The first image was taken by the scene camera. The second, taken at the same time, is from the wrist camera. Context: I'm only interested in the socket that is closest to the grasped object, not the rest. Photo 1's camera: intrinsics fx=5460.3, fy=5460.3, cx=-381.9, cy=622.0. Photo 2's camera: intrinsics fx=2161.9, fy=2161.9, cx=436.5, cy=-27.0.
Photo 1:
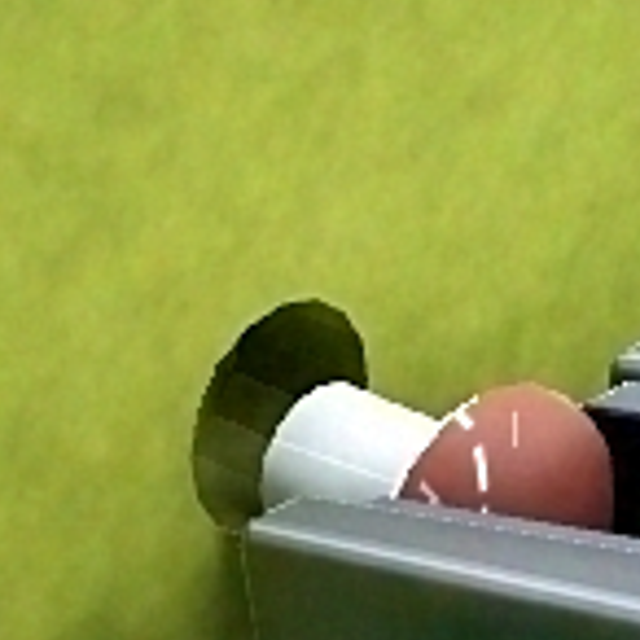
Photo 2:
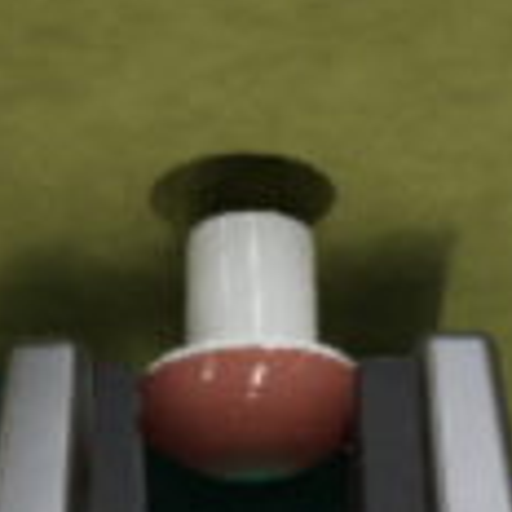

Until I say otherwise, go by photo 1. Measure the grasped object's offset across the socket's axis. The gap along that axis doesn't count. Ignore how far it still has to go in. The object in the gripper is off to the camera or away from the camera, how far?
Away from the camera, 1.2 mm.
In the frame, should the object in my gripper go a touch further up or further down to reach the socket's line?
up
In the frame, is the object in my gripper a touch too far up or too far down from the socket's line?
down
